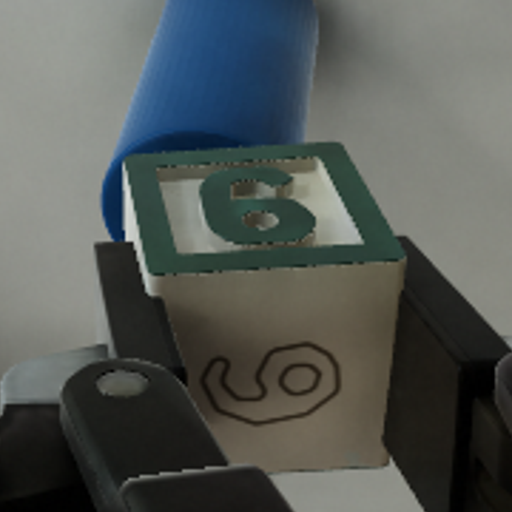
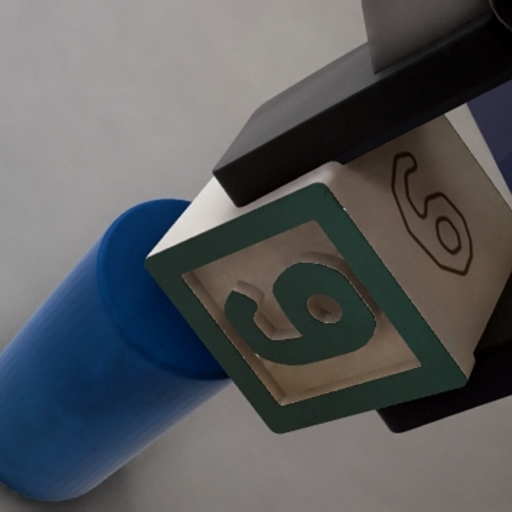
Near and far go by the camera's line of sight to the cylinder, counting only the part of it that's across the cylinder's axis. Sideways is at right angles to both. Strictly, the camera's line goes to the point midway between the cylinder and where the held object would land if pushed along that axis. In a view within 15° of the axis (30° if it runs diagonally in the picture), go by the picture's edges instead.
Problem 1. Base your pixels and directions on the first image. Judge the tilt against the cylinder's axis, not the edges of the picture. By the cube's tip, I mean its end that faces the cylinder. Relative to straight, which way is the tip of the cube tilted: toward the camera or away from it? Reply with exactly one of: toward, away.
away
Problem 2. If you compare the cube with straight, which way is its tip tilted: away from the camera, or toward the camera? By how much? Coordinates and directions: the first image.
Away from the camera, 9 degrees
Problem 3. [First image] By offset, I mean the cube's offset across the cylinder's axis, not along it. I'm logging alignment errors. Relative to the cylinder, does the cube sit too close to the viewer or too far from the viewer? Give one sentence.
It sits too close to the viewer.
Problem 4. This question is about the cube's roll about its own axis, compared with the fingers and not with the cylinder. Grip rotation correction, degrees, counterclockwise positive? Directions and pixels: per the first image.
-2°
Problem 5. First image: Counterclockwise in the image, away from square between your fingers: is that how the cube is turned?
Yes
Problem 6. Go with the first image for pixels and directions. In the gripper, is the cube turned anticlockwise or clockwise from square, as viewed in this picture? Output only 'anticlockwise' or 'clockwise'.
anticlockwise
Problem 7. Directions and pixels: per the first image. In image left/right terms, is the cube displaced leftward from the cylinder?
No
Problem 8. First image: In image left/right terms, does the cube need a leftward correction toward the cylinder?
Yes
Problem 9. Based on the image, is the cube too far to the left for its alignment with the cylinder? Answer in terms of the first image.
No
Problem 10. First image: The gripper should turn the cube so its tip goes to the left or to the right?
So the tip goes to the right.
